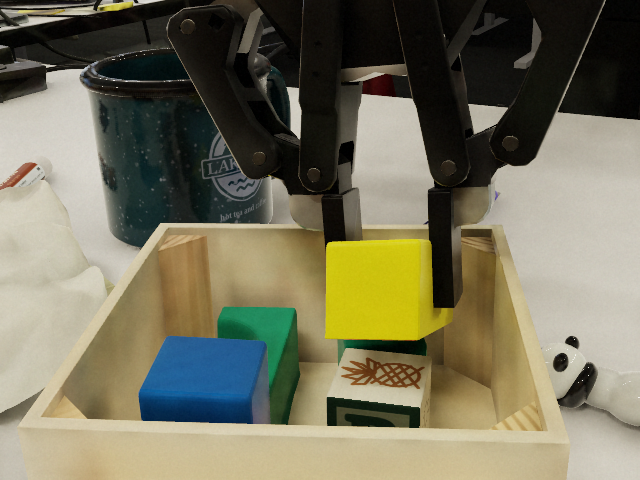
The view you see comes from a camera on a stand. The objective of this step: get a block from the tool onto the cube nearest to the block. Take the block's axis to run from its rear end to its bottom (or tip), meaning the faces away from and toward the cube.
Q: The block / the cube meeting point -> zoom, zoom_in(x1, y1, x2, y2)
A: zoom_in(260, 160, 500, 400)
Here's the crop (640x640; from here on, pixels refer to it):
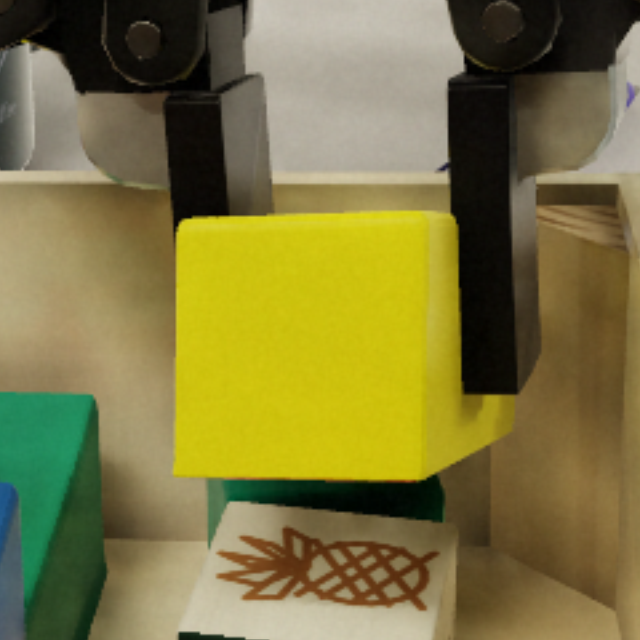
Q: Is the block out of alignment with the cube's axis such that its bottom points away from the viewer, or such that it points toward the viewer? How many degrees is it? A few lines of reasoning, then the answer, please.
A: If it were straight, the block would be seen about 60° from end-on
It's seen about 84° from end-on
Its rear end leans 84 - 60 = 24° away from the viewer, so its bottom points toward the viewer
Final answer: Toward, 24 deg
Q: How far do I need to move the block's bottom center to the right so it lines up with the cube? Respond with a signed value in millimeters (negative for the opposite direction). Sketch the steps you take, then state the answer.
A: Bottom at x=357, y=453, cube at x=321, y=573
Gap along the axis ≈ 14.3 mm
Pushed straight on, it lands at x=357, y=553
Its miss has a component of 35.7 px to the right
Scale that way ≈ 8.11 px/mm
Offset = 35.7 / 8.11 = 4.4 mm
Final answer: -4.4
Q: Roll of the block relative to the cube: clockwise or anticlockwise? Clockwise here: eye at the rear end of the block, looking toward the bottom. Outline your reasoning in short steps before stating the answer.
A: Across its bottom, its midline runs from x=243, y=452 to x=475, y=455
Matched to the cube, that would run from x=241, y=453 to x=477, y=454
So it's rolled about 3° clockwise
Final answer: Clockwise
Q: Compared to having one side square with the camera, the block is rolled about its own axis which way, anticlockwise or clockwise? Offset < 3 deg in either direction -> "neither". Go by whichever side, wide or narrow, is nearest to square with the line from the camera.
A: Clockwise
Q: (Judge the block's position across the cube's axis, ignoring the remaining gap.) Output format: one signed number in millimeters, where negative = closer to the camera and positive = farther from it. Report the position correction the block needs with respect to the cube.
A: -4.4
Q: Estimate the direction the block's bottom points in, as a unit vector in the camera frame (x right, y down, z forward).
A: [0.02, 1.00, -0.01]
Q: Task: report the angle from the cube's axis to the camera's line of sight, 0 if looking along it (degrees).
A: 57 deg
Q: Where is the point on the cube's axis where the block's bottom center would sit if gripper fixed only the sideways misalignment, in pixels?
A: x=321, y=472
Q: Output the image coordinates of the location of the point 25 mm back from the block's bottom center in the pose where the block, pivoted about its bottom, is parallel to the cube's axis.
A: x=357, y=268
